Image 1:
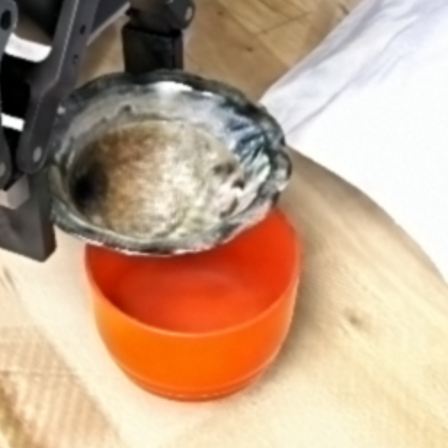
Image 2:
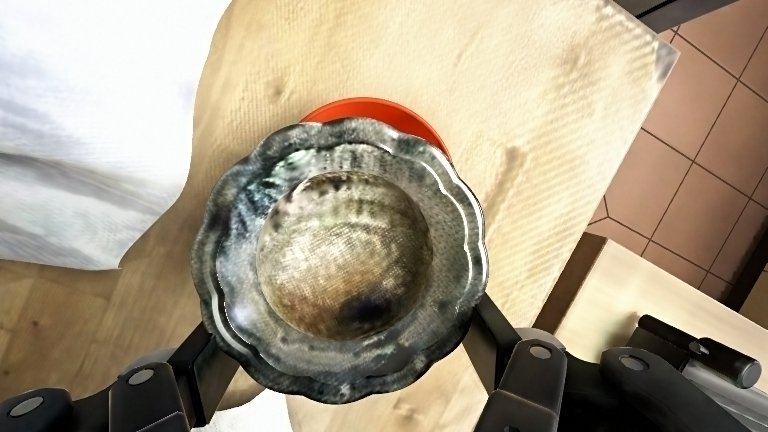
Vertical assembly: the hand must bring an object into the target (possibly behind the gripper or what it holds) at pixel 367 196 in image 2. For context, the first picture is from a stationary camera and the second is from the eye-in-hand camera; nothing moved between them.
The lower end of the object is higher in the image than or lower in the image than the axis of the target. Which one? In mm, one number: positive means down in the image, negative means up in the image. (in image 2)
19.5

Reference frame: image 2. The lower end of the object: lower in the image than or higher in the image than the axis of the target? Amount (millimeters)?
lower, 19.5 mm

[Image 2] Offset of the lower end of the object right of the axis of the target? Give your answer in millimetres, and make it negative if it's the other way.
-8.4

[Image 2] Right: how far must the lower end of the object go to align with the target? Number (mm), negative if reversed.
8.4
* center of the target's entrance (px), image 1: [192, 252]
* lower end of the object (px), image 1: [157, 215]
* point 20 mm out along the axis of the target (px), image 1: [193, 211]
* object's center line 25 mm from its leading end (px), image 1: [157, 162]
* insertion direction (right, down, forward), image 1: [-0.01, 0.62, 0.79]
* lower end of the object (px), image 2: [346, 246]
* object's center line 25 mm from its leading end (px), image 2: [348, 264]
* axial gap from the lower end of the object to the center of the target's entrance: 0.7 mm
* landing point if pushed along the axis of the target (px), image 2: [346, 245]
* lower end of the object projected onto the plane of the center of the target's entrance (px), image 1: [157, 216]

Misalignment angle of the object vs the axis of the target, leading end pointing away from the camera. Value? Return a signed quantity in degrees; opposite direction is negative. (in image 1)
0
